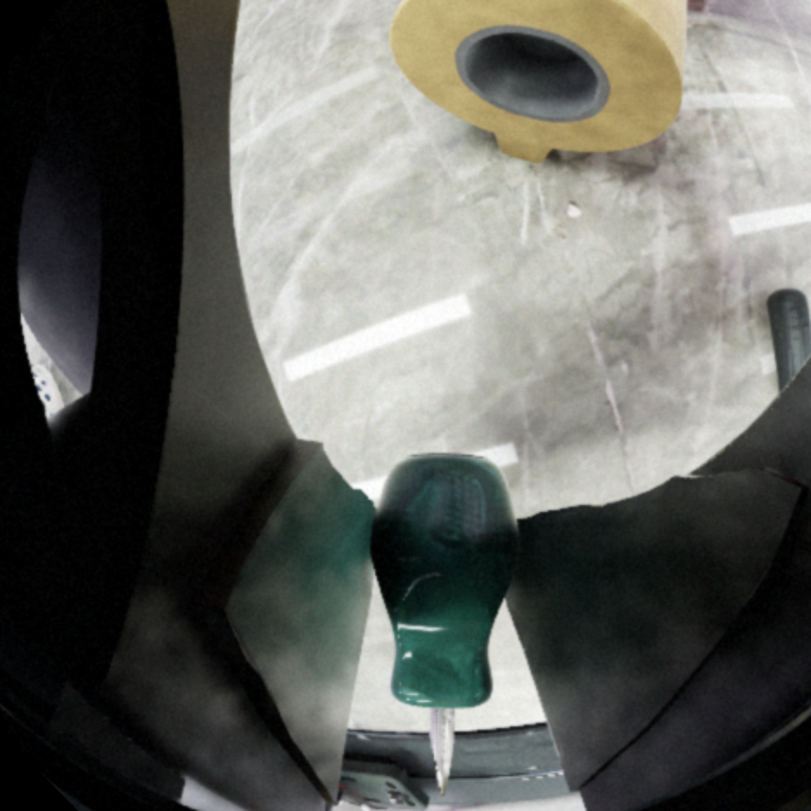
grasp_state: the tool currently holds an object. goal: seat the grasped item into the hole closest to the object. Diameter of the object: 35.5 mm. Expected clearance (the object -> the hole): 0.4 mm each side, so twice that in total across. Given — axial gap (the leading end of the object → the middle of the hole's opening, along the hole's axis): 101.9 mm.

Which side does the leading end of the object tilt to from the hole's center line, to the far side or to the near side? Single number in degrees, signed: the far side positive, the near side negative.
29

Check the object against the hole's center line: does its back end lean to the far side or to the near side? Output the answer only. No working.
Near side

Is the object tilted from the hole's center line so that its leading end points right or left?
Left

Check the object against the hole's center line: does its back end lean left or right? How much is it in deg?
15° right

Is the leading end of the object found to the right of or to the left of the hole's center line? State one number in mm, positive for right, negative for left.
6.8

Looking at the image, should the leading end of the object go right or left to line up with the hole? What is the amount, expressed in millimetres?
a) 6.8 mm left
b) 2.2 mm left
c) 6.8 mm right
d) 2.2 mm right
a

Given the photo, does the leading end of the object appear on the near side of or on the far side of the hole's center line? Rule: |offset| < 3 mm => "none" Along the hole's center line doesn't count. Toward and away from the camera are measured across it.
none

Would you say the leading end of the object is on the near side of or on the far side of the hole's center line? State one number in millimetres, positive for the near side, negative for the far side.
0.3
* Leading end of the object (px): x=446, y=456
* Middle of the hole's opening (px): x=531, y=79
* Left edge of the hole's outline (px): x=463, y=63
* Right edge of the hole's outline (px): x=597, y=101
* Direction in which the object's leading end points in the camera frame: [0.02, -0.96, 0.29]
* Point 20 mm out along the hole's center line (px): x=513, y=135
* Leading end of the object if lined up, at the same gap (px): x=420, y=448
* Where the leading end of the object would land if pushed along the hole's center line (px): x=556, y=86
